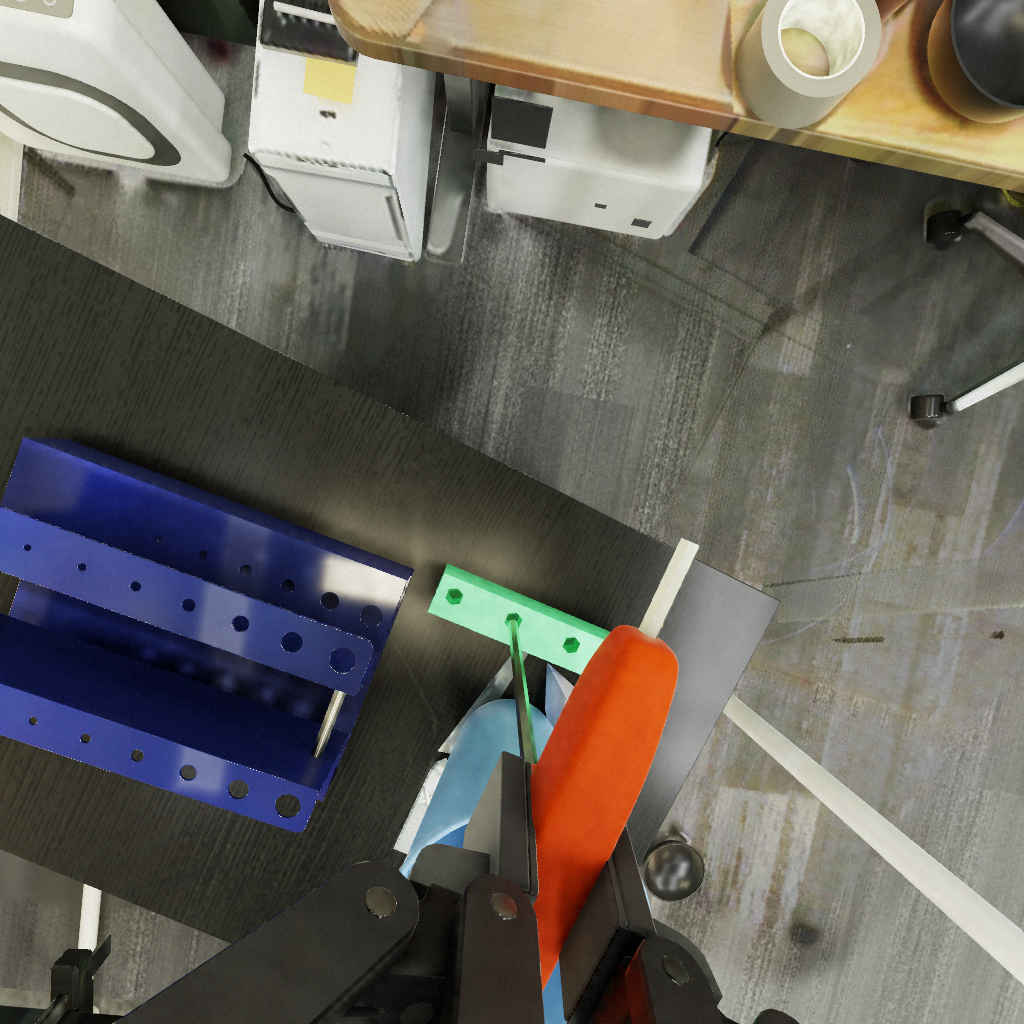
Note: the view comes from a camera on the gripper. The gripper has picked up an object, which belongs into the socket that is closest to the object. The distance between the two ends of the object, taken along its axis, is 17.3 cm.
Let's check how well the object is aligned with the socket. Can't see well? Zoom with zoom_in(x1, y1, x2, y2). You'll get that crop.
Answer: zoom_in(460, 550, 560, 650)
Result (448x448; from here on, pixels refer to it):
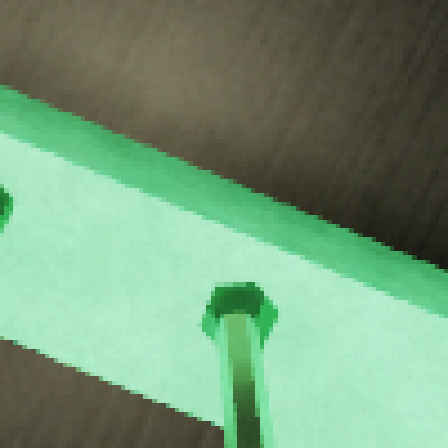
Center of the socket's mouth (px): (239, 318)
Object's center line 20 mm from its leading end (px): (247, 380)
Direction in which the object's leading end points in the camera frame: [-0.05, -0.06, 1.00]
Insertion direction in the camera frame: [-0.05, -0.09, 0.99]
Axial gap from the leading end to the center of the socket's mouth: 15.1 mm
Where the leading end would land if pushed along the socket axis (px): (230, 290)
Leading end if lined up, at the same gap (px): (246, 358)

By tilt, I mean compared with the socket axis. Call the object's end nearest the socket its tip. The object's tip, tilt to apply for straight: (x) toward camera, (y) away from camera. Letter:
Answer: x

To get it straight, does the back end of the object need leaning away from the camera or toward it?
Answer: Away from the camera

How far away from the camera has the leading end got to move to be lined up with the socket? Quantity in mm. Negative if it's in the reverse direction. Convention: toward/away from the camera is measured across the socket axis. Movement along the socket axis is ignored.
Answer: 3.4

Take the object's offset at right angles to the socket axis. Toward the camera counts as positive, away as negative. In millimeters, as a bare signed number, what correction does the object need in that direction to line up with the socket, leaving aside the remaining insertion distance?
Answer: -3.4
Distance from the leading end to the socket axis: 3.4 mm
